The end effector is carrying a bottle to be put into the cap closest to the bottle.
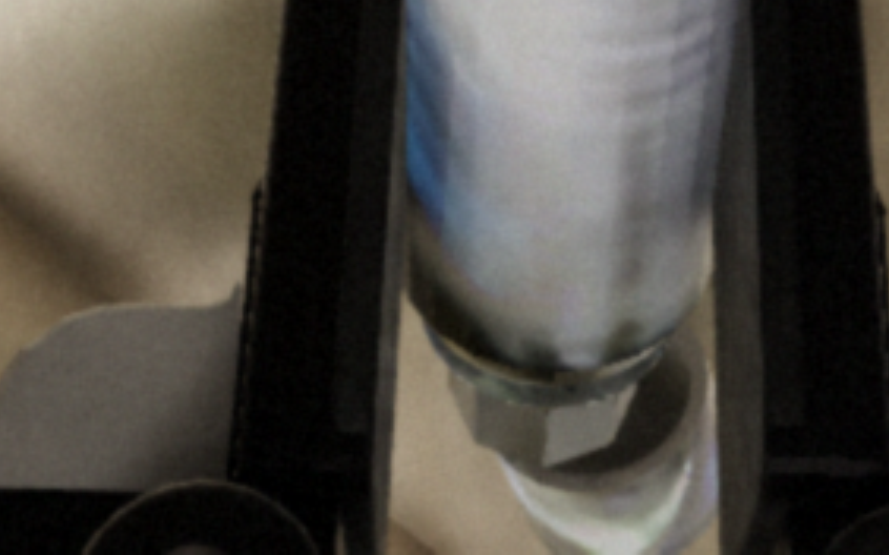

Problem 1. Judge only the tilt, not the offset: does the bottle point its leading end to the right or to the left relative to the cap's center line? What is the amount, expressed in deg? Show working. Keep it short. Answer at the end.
Leading end at (541, 387)
30 mm back along its center line: (560, 100)
If it were straight, that would be at (439, 129)
The difference has a component of 122.9 px to the right
At about 16.02 px/mm, that's 122.9 / 16.02 = 7.7 mm
Its rear end leans asin(7.7 / 30) = 15° that way, so its leading end points to the left
Answer: 15 degrees left

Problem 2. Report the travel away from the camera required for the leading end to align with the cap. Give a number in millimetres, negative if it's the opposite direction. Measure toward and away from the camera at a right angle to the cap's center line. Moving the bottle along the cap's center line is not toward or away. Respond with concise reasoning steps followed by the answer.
Leading end at (541, 387), cap at (594, 387)
Gap along the axis ≈ 8.4 mm
Pushed straight in, it lands at (565, 448)
Its miss has a component of 45.2 px nearer to the camera
Scale that way ≈ 11.32 px/mm
Offset = 45.2 / 11.32 = 4.0 mm
Answer: 4.0
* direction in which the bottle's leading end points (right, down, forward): [-0.05, 0.74, 0.67]
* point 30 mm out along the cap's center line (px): (506, 145)
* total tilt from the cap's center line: 15 degrees
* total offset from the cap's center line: 5.4 mm
